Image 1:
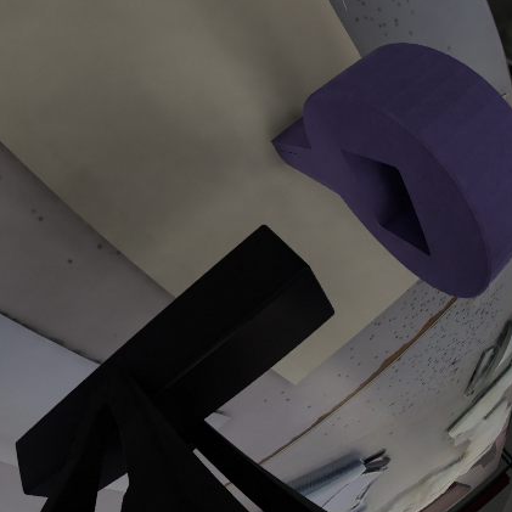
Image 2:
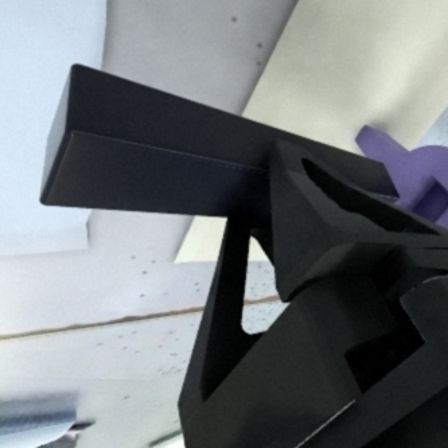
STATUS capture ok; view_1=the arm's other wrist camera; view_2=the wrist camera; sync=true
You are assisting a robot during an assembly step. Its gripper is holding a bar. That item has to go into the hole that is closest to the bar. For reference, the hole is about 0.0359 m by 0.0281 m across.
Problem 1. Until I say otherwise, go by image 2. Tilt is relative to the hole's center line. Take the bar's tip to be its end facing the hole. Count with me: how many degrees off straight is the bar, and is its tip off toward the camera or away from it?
3.2 degrees, away from the camera.

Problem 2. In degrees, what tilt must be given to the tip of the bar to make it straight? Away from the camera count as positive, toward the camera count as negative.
-3.2°

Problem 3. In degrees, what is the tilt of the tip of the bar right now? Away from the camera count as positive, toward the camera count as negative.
+3.2°

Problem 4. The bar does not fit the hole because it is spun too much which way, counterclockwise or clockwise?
clockwise

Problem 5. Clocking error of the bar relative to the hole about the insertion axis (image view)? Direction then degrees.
CW 15.1 deg

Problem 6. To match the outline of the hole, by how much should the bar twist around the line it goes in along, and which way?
Anticlockwise, 15.1°.

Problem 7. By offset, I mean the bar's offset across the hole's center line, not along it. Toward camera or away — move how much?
16.0 mm toward the camera.

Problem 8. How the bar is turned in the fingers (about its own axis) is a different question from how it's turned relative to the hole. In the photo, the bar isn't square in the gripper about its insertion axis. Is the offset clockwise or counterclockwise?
Clockwise

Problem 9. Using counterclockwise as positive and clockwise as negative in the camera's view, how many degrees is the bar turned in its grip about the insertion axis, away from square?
-13.1°
